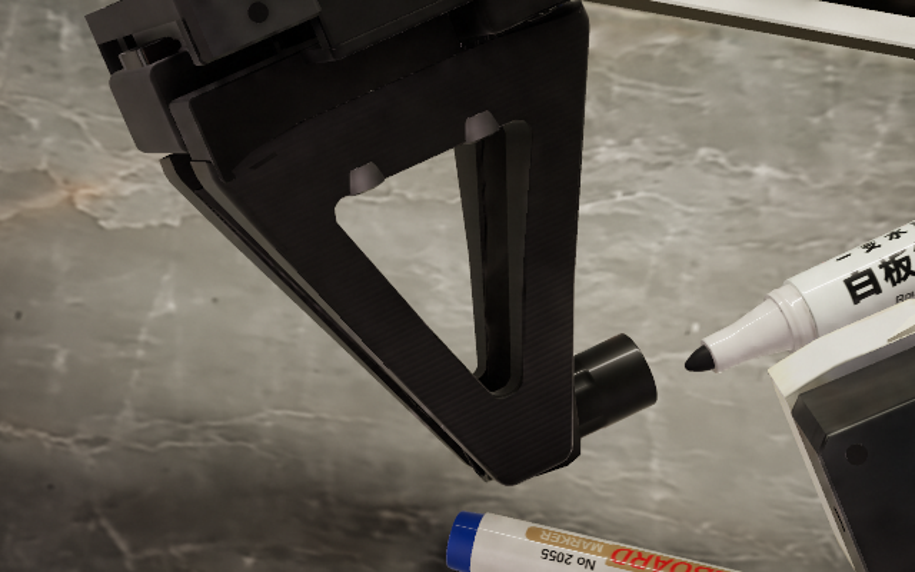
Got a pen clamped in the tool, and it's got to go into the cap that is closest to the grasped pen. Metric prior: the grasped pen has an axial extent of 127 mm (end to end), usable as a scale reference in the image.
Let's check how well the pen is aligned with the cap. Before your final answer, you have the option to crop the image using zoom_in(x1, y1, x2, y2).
zoom_in(600, 220, 870, 490)
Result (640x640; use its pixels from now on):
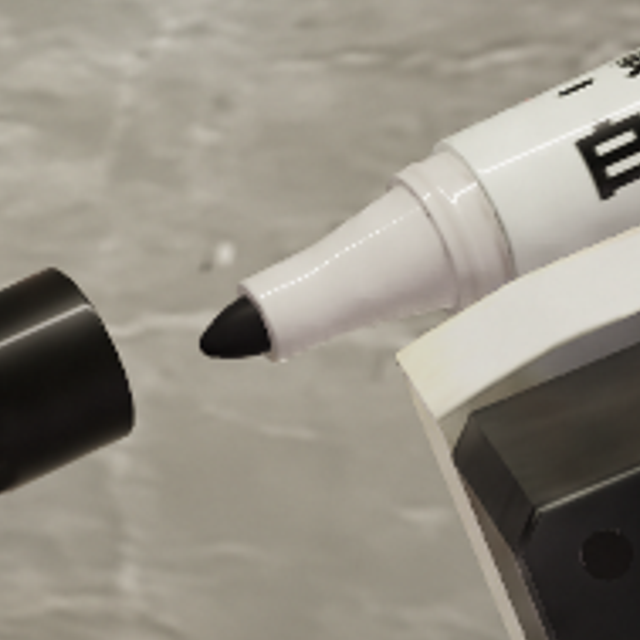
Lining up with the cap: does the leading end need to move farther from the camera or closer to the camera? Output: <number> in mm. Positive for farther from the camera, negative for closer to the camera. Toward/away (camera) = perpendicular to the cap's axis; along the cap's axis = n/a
-1
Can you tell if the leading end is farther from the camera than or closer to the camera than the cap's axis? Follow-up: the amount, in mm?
Farther, 1 mm
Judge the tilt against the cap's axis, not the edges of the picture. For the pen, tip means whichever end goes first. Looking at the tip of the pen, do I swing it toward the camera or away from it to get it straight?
Toward
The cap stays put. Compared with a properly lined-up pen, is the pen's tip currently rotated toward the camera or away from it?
The tip is rotated 4° away from the camera.
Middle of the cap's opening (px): [88, 351]
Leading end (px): [200, 349]
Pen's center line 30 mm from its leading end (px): [545, 190]
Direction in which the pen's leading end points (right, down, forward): [-0.90, 0.40, -0.16]
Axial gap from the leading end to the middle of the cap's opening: 8 mm
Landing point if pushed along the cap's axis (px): [105, 395]
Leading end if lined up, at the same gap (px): [183, 305]
